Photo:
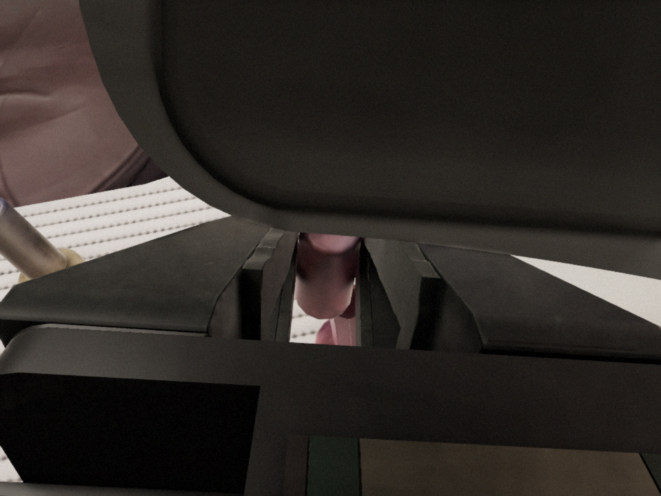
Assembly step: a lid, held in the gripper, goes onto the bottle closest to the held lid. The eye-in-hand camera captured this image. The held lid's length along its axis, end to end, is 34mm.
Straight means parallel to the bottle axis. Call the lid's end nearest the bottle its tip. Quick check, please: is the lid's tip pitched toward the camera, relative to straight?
No

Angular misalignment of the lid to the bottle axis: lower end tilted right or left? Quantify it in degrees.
8 degrees left

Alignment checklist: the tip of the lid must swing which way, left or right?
right

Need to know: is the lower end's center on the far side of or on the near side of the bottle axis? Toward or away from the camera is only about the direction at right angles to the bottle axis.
Near side

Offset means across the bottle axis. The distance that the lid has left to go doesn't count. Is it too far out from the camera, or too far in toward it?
Too far in toward the camera, 2.2 mm.

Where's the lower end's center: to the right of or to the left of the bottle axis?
Left

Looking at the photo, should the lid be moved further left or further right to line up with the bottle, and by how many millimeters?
Further right, 6.8 mm

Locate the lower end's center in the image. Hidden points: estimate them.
[323, 294]

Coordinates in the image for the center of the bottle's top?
[347, 300]

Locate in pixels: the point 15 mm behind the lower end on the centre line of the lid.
[326, 267]

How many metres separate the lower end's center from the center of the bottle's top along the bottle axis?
0.0097 m

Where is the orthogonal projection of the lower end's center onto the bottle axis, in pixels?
[346, 284]

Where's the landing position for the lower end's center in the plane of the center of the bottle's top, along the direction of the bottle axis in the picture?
[325, 309]
